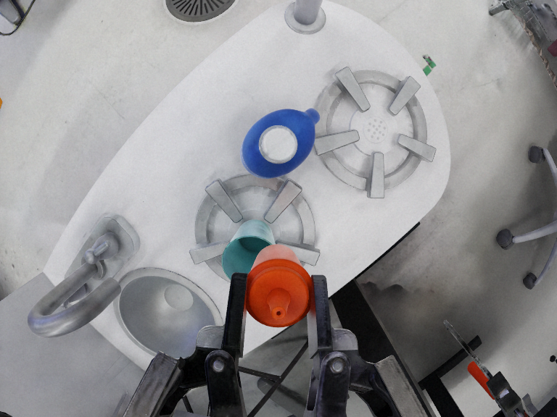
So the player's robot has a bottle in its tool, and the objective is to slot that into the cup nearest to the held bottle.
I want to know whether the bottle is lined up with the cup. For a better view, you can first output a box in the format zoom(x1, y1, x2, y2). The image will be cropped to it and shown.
zoom(150, 177, 390, 417)
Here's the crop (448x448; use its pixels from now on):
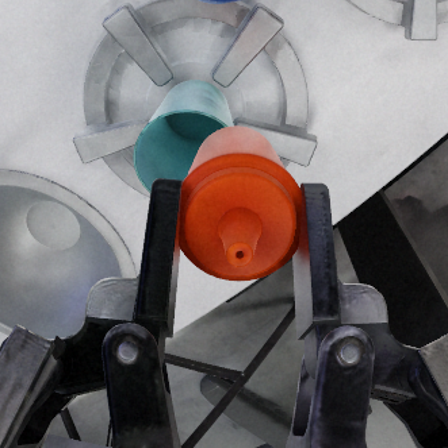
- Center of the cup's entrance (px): [187, 161]
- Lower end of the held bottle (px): [236, 166]
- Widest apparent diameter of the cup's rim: 105 px
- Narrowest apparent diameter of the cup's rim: 93 px
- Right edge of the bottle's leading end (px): [277, 168]
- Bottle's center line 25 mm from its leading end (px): [236, 177]
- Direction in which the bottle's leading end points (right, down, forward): [-0.02, 0.05, 1.00]
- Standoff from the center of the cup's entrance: 8 mm
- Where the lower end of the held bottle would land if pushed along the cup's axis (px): [235, 158]
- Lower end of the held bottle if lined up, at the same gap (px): [186, 169]
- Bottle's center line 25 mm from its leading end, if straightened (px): [237, 194]

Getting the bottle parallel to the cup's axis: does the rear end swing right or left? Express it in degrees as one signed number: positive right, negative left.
2

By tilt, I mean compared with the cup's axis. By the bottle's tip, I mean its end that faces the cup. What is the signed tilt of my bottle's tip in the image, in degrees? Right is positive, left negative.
2°

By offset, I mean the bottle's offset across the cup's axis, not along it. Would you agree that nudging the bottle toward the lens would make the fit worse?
Yes

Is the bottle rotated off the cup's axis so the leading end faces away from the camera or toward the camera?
Away

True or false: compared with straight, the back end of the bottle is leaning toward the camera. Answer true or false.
true
